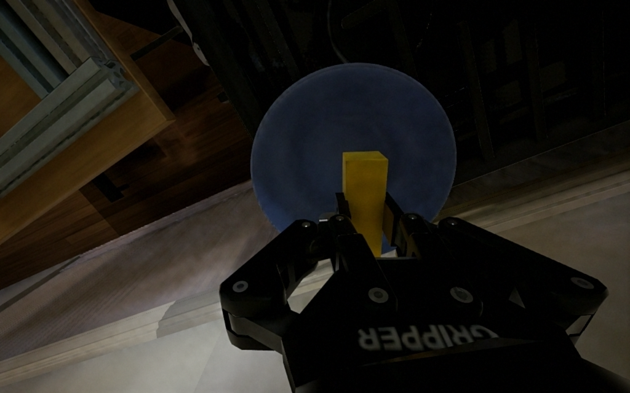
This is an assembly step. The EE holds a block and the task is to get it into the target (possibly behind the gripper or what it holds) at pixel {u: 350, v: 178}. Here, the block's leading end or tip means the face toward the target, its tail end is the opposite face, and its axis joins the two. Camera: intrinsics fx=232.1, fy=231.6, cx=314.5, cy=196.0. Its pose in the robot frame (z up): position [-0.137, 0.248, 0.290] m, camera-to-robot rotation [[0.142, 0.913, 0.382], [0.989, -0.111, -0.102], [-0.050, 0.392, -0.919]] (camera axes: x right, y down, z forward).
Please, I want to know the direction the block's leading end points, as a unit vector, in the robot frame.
[0.02, -0.02, -1.00]
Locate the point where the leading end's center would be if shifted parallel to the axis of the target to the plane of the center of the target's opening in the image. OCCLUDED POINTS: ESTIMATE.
(356, 193)
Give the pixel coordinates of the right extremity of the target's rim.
(453, 147)
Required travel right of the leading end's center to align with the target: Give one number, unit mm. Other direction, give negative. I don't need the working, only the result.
-1.2
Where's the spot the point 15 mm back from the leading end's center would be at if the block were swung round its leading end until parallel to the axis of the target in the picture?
(361, 211)
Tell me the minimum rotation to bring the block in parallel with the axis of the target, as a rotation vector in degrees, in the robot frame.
[1, 1, 0]
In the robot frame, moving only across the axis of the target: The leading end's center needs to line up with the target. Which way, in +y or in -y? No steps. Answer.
-y
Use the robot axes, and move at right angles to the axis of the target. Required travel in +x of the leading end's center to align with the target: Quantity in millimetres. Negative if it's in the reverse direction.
-14.5
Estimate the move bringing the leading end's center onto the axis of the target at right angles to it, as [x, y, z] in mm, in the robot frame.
[-14.5, -3.9, 0.0]
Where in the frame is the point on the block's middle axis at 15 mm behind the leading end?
(361, 211)
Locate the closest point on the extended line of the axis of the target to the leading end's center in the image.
(352, 186)
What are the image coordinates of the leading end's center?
(358, 202)
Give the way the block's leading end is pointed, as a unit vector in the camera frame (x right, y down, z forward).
[0.04, -0.37, 0.93]
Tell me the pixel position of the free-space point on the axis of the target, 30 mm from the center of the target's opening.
(353, 191)
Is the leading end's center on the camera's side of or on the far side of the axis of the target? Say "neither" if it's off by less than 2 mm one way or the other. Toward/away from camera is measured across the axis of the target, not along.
far side
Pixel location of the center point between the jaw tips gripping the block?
(360, 204)
